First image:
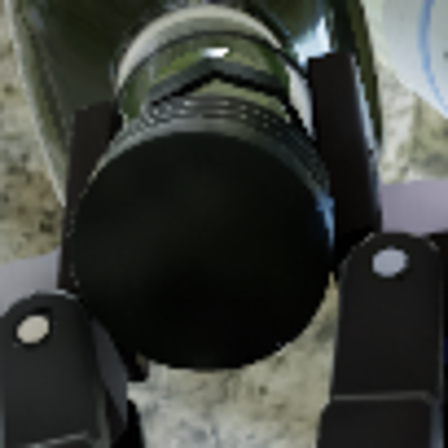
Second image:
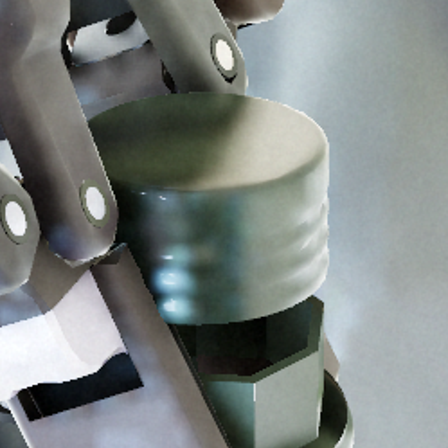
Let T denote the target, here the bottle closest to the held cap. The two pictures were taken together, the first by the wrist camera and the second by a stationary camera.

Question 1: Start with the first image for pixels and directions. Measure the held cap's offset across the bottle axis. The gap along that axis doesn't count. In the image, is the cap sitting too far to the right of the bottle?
No
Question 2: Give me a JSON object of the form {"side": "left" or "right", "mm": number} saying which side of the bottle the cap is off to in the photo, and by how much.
{"side": "left", "mm": 1.8}
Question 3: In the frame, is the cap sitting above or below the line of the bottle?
Below
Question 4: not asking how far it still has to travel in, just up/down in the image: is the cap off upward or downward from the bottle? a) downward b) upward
a
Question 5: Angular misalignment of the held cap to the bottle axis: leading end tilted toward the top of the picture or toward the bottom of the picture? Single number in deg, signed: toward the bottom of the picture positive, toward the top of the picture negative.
-6
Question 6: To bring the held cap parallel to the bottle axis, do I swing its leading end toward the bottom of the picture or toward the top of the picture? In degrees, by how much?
down, 6°
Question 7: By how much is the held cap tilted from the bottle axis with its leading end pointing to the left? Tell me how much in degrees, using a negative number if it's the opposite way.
-8
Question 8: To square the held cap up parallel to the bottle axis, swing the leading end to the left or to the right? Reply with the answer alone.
left
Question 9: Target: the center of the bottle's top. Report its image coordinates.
(223, 164)
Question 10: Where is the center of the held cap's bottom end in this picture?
(212, 206)
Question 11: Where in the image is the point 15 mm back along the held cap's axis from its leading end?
(200, 252)
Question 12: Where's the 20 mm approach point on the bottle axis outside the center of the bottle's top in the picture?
(233, 204)
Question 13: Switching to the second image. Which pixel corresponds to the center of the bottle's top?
(223, 321)
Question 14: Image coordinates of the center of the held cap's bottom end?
(200, 268)
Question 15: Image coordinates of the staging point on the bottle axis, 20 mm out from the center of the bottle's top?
(222, 185)
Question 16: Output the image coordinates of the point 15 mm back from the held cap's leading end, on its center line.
(198, 156)
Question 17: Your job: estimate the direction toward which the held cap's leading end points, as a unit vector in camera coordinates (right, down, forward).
[0.01, 0.91, 0.42]
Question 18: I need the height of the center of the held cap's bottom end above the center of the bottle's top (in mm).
5.1 mm
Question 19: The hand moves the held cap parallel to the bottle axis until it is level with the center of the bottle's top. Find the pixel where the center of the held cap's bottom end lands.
(200, 302)
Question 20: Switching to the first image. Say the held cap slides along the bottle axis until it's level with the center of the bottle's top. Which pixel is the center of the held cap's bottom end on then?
(210, 196)
